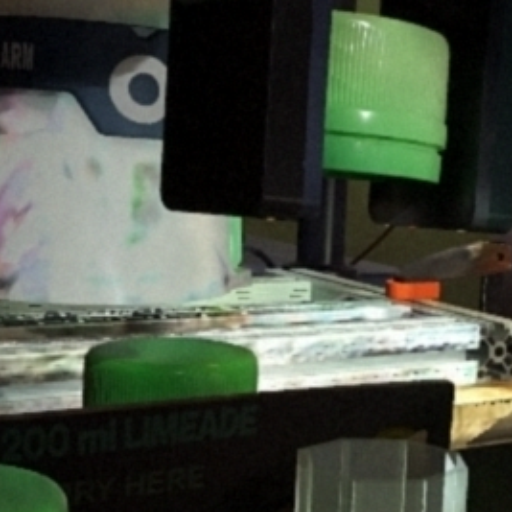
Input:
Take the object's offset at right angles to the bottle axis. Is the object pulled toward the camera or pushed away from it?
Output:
pushed

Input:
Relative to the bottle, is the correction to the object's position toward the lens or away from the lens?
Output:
Toward the lens

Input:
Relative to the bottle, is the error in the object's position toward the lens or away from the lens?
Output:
Away from the lens

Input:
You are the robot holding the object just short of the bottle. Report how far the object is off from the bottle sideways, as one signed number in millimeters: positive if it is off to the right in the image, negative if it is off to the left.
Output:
-7.1 mm

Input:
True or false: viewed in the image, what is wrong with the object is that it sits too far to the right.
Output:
False

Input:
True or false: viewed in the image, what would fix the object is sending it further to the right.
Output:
True

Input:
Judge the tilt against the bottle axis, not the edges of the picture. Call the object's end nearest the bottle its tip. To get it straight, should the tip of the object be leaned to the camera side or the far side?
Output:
Lean it 4.5° to the far side.
